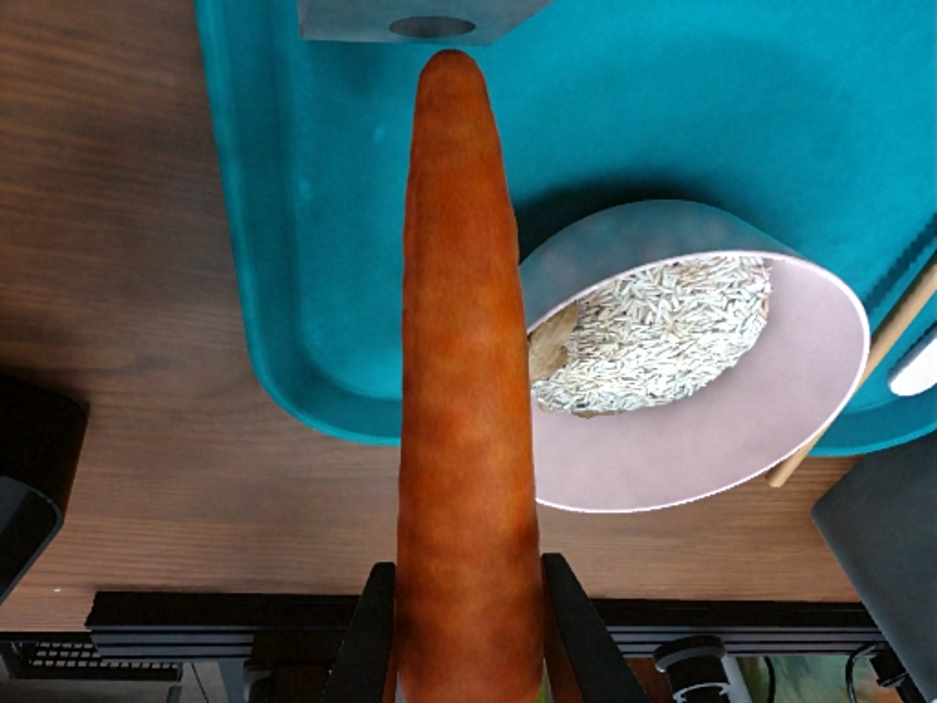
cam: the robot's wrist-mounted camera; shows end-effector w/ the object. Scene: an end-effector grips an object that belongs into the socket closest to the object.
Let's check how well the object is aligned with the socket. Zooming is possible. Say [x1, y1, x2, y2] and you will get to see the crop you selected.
[300, 0, 740, 440]
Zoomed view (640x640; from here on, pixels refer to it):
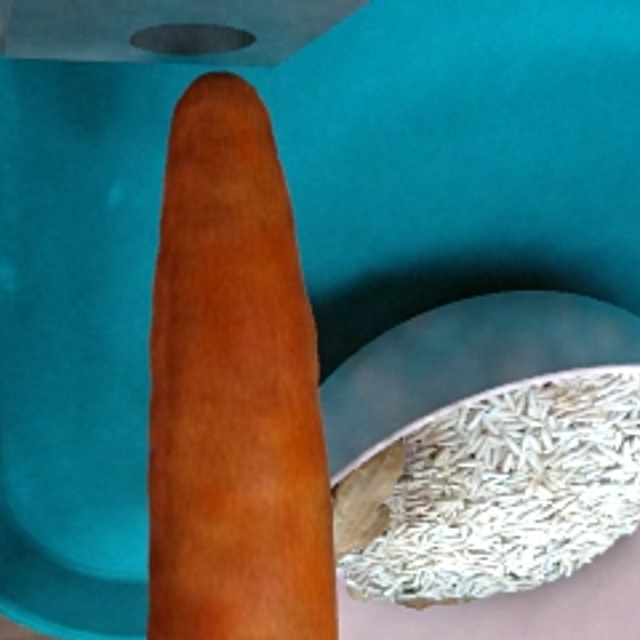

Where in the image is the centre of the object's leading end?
[219, 68]

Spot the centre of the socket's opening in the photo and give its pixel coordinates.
[193, 39]

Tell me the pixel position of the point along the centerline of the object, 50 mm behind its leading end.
[233, 532]

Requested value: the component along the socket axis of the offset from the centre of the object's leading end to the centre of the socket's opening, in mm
3.8 mm

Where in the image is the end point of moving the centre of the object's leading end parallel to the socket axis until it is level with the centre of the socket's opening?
[218, 27]

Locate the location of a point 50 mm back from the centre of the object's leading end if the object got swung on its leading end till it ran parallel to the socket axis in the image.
[235, 532]

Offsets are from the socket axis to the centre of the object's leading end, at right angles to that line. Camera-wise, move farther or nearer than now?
Farther

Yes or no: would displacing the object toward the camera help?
No

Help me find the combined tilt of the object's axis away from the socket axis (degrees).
0°
